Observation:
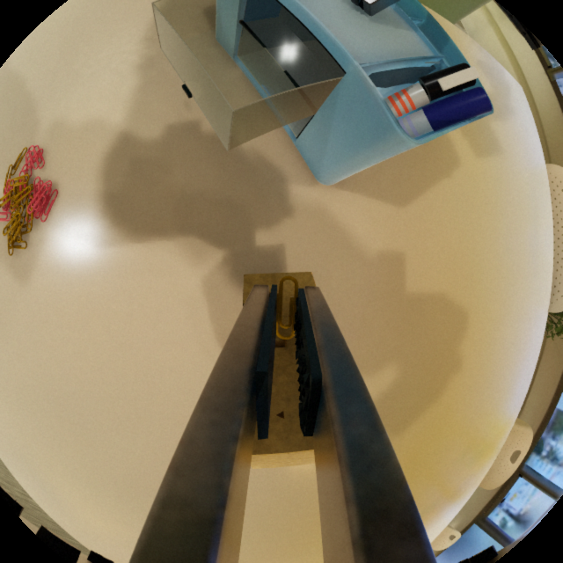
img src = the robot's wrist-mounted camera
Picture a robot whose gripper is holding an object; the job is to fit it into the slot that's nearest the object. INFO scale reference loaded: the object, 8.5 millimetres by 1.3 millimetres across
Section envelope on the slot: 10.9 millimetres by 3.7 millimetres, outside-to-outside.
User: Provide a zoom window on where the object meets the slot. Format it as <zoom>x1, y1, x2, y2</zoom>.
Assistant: <zoom>230, 260, 330, 360</zoom>
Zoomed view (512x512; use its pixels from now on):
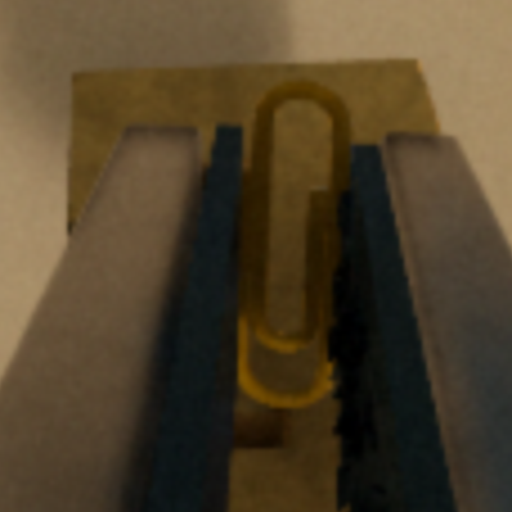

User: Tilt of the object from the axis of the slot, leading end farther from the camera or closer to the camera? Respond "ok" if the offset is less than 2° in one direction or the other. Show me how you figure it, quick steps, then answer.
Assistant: If it were straight, the object would be seen about 37° from end-on
It's seen about 48° from end-on
Its back end leans 48 - 37 = 11° farther from the camera, so its leading end points closer to the camera
=> Closer

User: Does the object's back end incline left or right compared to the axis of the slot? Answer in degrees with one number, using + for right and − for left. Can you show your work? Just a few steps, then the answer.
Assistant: Leading end at [280, 406]
20 mm back along its center line: [289, 197]
If it were straight, that would be at [291, 232]
The difference has a component of 2.5 px left
At about 14.12 px/mm, that's 2.5 / 14.12 = 0.2 mm
Its back end leans asin(0.2 / 20) = 1° that way, so its leading end points right
=> -1

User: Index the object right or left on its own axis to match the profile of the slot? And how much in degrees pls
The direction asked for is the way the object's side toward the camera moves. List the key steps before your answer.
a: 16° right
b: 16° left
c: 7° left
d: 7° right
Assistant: Across its leading end, its midline runs from [242, 401] to [319, 411]
Matched to the slot, that would run from [241, 408] to [319, 404]
So it's rolled about 16° left
=> a

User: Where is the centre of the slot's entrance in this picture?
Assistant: [227, 432]

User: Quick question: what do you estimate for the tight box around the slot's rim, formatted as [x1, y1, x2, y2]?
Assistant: [161, 411, 293, 453]

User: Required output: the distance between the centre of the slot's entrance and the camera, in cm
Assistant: 10.4 cm

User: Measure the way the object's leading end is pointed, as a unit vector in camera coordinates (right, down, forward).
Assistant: [-0.02, 0.88, 0.47]

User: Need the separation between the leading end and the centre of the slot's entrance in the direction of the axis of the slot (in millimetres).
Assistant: 2.8 mm

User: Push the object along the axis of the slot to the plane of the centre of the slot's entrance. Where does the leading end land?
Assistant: [279, 426]
